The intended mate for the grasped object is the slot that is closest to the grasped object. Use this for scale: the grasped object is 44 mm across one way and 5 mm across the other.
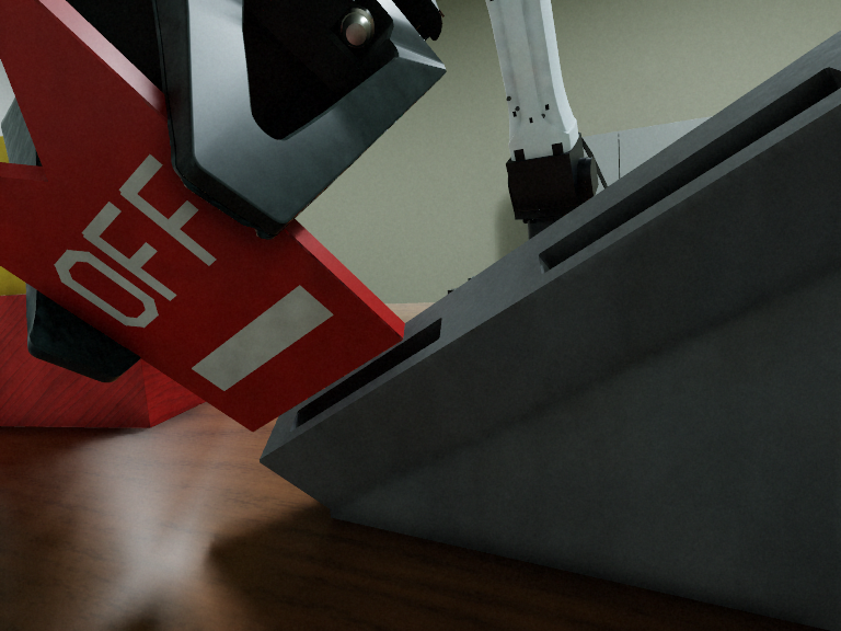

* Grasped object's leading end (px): (323, 382)
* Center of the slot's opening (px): (359, 379)
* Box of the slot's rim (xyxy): [288, 316, 442, 432]
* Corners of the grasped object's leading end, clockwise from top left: (259, 415), (406, 323), (404, 340), (252, 433)
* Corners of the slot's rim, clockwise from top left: (298, 410), (442, 316), (439, 338), (288, 432)
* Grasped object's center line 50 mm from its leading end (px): (95, 203)
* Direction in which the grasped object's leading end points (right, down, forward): [0.64, 0.63, 0.45]
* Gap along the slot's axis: 6.4 mm
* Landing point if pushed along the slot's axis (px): (346, 400)
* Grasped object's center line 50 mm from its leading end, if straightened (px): (99, 204)
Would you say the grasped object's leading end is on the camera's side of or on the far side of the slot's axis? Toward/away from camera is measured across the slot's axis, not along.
Camera's side
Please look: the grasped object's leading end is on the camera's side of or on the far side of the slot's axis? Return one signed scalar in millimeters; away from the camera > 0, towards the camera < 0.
-1.6
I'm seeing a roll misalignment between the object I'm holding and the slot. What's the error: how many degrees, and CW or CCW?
2° CCW
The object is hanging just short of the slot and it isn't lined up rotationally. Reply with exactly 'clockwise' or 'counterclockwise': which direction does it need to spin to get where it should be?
clockwise
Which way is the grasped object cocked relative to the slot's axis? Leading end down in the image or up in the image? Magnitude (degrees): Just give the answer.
0°
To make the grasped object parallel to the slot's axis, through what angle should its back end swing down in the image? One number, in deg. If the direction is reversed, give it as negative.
0
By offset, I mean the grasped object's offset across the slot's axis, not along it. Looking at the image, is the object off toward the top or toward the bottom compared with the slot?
It's off toward the bottom of the image.
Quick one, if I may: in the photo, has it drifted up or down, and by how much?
Down, 5.1 mm
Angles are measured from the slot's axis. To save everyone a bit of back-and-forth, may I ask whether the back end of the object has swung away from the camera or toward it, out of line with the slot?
Toward
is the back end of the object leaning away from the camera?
no
